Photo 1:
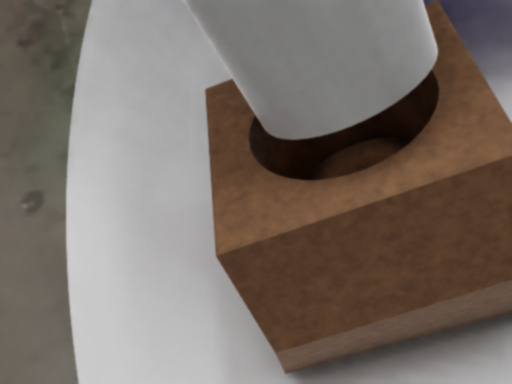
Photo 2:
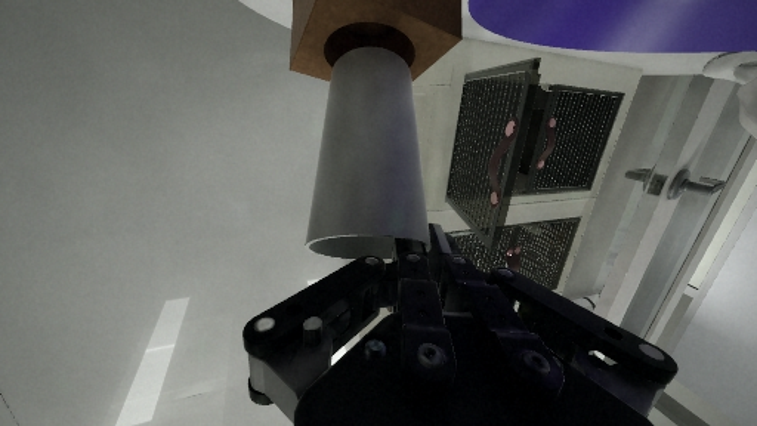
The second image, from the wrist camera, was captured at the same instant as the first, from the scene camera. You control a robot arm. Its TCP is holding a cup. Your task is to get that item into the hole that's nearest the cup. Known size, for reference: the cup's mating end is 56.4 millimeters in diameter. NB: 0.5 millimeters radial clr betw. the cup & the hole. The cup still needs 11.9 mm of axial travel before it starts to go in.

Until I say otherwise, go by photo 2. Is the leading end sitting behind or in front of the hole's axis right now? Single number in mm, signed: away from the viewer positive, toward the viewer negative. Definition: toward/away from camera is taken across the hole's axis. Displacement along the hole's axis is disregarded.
7

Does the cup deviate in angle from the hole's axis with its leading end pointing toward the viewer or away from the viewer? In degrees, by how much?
12° away

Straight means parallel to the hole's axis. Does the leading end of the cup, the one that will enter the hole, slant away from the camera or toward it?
away

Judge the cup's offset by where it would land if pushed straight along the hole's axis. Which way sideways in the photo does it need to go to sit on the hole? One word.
left

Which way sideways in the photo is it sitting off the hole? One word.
right

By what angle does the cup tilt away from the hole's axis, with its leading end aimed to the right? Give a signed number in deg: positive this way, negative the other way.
0
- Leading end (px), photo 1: [346, 83]
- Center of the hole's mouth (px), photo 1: [340, 110]
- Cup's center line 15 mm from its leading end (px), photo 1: [324, 36]
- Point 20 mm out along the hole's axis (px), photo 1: [319, 55]
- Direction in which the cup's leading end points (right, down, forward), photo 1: [0.44, 0.77, 0.45]
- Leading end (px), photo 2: [371, 80]
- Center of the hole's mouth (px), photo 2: [369, 56]
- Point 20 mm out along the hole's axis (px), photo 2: [368, 86]
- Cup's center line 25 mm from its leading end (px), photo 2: [370, 112]
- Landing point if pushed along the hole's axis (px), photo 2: [371, 63]
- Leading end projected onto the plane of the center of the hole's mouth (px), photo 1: [358, 116]

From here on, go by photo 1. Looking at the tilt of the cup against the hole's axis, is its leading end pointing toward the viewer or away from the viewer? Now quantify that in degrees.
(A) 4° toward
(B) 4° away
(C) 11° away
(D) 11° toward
D
